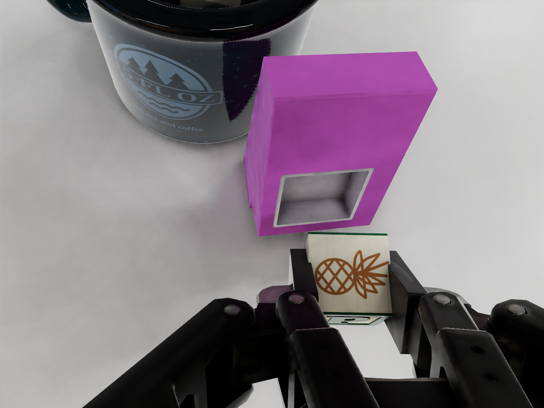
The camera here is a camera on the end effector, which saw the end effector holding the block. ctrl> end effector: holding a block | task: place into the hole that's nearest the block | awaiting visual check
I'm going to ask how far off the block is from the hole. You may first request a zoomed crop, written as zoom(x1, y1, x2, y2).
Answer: zoom(220, 150, 450, 380)
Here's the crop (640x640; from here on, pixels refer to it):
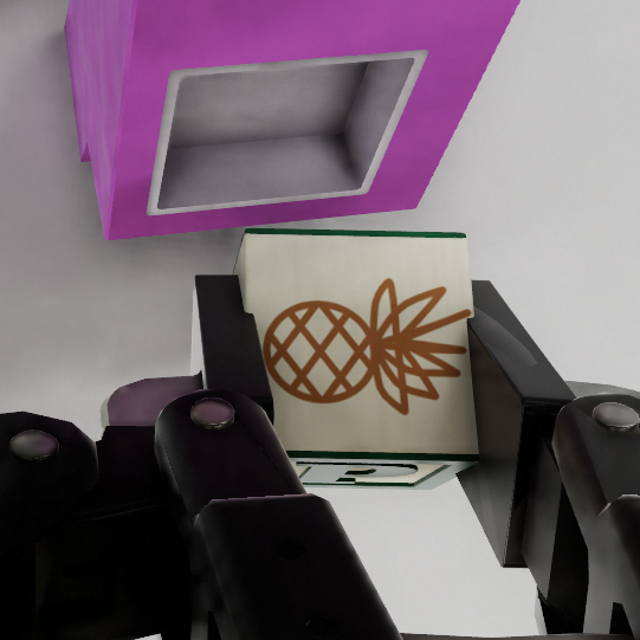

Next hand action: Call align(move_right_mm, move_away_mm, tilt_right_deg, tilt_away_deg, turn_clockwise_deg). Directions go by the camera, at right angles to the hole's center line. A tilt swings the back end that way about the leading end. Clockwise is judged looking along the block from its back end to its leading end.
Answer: align(-3.3, -5.0, 13, -9, 5)

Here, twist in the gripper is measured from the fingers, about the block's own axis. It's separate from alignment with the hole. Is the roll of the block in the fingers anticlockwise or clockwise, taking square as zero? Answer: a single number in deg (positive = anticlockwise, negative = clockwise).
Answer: 0

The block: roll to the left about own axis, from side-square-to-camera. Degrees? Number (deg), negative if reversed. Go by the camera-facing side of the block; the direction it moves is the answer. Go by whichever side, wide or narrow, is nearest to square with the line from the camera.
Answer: -10

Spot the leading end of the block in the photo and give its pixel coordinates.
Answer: x=338, y=262

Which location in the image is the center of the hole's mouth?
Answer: x=278, y=138

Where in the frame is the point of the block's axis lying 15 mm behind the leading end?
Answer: x=342, y=366

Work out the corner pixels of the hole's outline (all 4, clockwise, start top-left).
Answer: x=180, y=76, x=416, y=57, x=360, y=189, x=156, y=209

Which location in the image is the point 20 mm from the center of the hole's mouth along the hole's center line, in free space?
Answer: x=311, y=254

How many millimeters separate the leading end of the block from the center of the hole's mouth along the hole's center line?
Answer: 19.8 mm

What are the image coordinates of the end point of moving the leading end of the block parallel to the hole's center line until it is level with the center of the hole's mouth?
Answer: x=304, y=149
